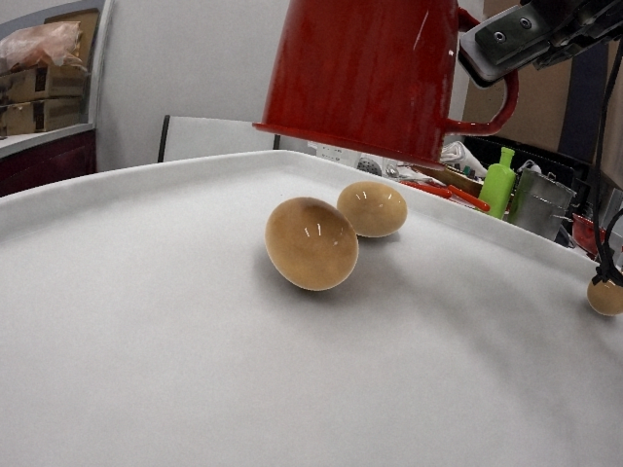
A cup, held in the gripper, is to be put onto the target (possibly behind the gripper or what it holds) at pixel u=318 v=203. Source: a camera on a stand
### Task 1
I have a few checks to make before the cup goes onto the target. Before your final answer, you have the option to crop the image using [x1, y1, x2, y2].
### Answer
[190, 10, 470, 290]
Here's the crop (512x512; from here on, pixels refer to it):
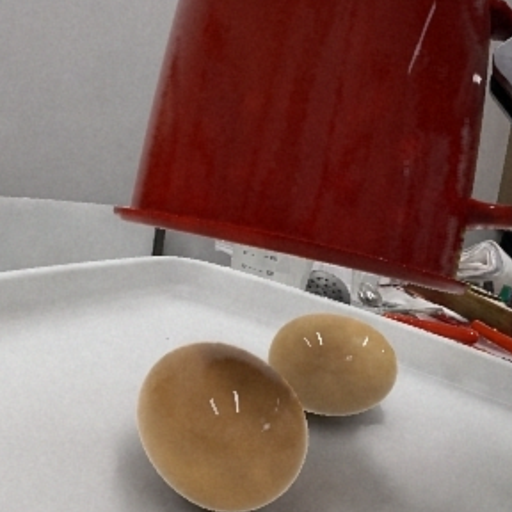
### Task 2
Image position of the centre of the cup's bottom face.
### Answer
(293, 251)
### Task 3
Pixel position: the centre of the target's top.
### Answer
(234, 353)
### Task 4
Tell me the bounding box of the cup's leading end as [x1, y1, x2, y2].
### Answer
[116, 222, 465, 297]
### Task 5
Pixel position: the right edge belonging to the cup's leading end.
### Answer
(457, 292)
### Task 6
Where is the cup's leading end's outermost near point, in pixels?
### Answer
(301, 262)
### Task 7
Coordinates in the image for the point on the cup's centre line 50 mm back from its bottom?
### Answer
(328, 69)
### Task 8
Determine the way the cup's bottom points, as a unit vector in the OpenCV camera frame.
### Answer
[-0.18, 0.92, 0.35]
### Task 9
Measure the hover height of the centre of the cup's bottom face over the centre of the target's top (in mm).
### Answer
29.9 mm
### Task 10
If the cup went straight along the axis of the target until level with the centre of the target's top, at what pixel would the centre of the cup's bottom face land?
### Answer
(270, 359)
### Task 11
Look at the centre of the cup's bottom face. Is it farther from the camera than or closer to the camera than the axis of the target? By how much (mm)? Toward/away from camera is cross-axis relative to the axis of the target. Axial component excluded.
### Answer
farther, 1.4 mm
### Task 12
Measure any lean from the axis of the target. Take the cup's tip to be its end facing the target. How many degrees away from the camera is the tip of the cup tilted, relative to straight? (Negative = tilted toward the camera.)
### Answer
-3°
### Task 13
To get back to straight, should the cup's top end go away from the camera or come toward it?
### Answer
Toward
